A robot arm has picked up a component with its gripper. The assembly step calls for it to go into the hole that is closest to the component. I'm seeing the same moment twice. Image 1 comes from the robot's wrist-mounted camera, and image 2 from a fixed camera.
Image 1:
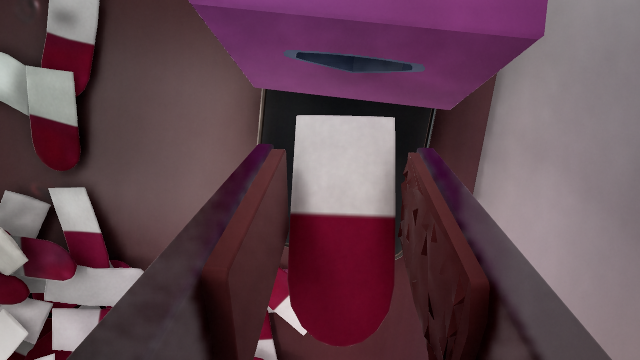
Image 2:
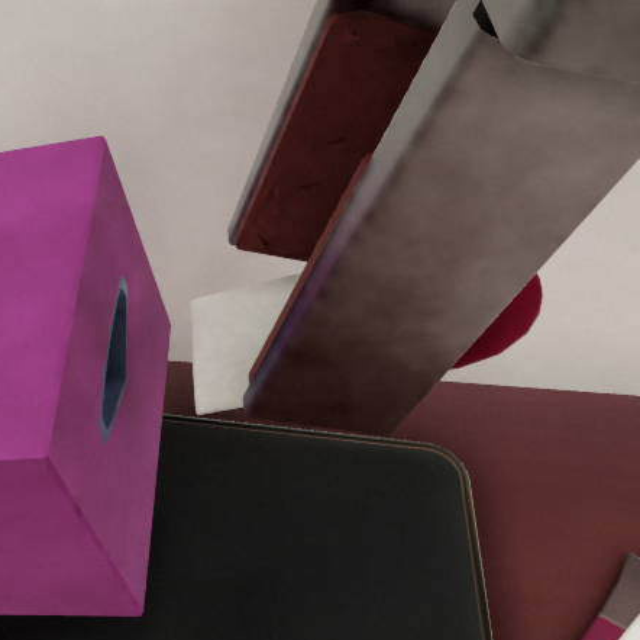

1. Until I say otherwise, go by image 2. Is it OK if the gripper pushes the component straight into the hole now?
Not yet. Tilt the component's rear end 7° toward the bottom of the picture, pivoting on its leading end. Then push it straight in.
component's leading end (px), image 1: (345, 117)
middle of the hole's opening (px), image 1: (353, 64)
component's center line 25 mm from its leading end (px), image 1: (342, 219)
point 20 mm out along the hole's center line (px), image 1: (342, 144)
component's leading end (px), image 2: (195, 357)
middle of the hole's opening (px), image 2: (117, 361)
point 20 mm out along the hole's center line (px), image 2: (233, 351)
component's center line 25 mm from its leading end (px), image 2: (347, 325)
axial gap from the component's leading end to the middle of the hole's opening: 13.4 mm
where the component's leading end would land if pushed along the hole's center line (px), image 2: (118, 363)
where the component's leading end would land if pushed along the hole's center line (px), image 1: (352, 64)
